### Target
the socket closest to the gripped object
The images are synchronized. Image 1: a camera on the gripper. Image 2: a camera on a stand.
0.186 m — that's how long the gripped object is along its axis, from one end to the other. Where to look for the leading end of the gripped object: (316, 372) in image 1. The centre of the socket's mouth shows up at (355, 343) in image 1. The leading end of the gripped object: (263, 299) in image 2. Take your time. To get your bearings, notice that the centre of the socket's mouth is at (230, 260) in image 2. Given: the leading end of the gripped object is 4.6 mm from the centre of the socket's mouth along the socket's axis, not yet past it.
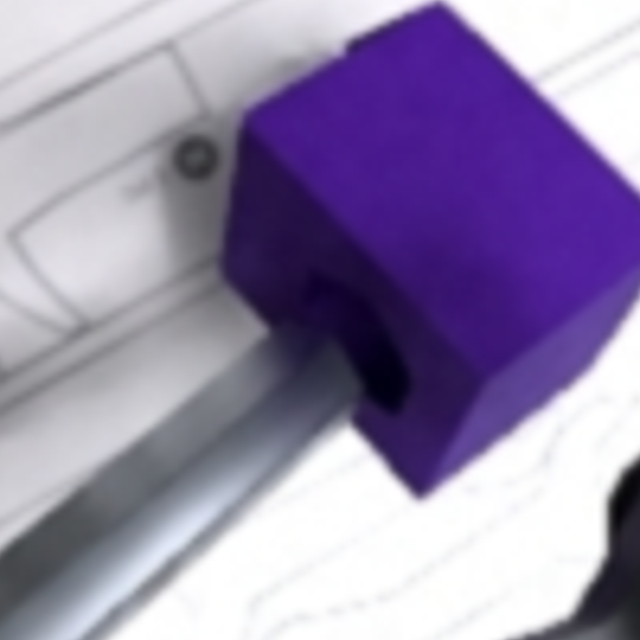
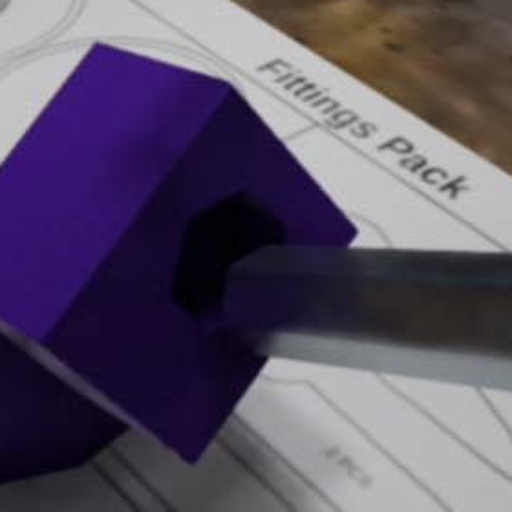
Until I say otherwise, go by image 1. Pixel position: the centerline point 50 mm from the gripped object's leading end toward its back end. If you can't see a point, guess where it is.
(78, 576)
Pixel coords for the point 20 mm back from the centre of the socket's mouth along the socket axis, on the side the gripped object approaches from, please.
(246, 418)
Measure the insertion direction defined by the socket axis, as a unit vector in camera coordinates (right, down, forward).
[0.81, -0.53, 0.25]
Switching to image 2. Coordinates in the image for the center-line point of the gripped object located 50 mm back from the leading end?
(483, 319)
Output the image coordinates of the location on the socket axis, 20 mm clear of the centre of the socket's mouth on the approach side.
(311, 297)
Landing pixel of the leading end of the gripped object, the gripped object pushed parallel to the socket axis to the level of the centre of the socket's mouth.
(245, 291)
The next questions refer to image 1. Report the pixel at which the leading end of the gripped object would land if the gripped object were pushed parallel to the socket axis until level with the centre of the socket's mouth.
(339, 355)
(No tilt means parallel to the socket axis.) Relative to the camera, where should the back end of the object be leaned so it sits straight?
Away from the camera
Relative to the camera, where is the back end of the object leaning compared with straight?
Toward the camera
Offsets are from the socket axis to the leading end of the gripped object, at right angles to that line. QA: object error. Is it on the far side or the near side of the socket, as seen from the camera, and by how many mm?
Far side, 7.0 mm
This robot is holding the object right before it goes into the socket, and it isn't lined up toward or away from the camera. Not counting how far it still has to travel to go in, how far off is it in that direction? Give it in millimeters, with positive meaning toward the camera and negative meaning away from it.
-7.0 mm
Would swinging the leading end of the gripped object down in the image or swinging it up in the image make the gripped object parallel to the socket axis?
Down
